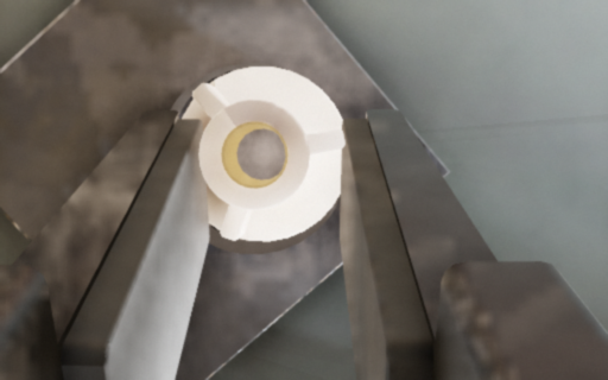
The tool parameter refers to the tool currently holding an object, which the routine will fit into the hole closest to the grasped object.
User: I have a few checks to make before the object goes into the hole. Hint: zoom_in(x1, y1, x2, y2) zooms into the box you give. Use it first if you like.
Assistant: zoom_in(80, 0, 410, 330)
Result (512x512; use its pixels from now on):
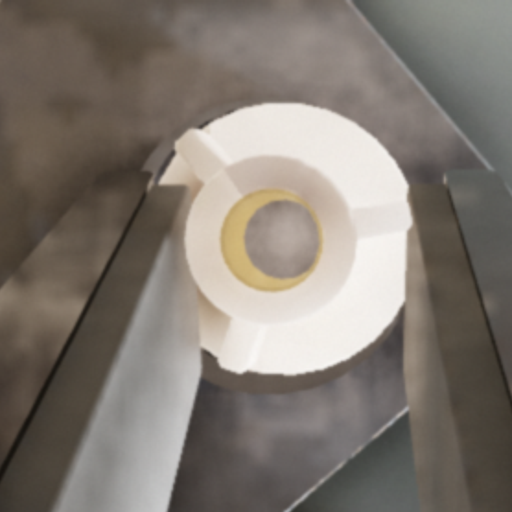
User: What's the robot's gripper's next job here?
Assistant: Tilt the object's back end 4° toward the bottom of the picture, pivoting on its leading end. Move the object 1.6 mm left. Then push it straight in.
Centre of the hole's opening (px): [269, 248]
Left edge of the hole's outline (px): [119, 248]
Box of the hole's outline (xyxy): [121, 98, 417, 393]
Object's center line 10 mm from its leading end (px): [277, 240]
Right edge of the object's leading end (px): [417, 239]
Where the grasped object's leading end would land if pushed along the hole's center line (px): [286, 236]
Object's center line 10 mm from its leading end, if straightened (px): [280, 248]
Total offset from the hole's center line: 1.9 mm
